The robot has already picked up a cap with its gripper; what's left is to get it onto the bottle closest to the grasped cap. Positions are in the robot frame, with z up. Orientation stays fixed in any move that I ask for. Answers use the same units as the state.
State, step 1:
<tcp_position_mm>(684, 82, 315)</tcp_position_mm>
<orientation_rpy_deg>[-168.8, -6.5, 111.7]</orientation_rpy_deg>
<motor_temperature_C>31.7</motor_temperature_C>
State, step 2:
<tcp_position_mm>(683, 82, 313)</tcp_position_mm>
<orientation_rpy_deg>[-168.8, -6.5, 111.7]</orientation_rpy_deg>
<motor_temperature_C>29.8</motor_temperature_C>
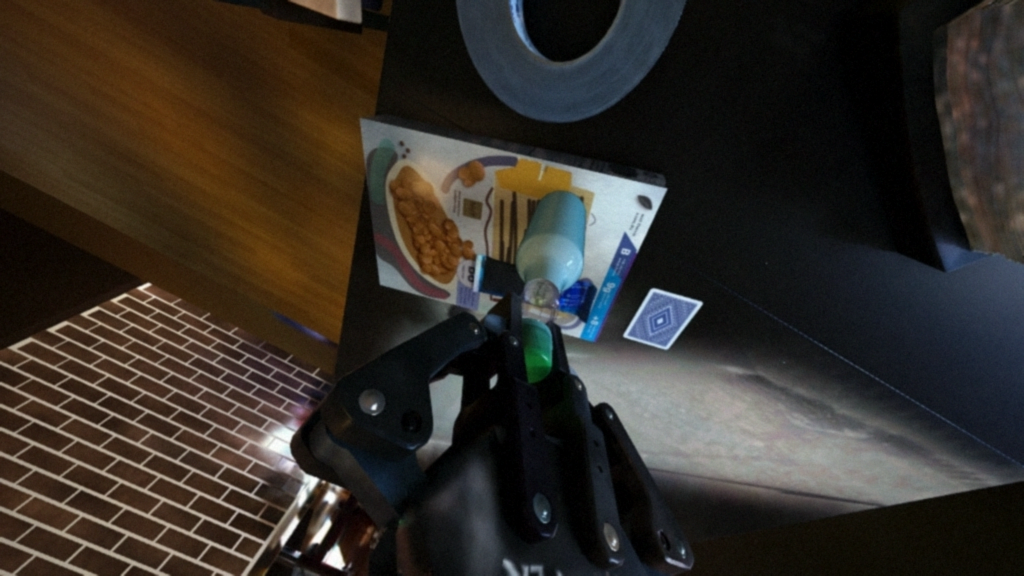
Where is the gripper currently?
(683, 82, 313)
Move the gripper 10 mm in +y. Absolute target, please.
(683, 92, 313)
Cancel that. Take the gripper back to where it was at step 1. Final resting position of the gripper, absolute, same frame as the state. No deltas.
(684, 82, 315)
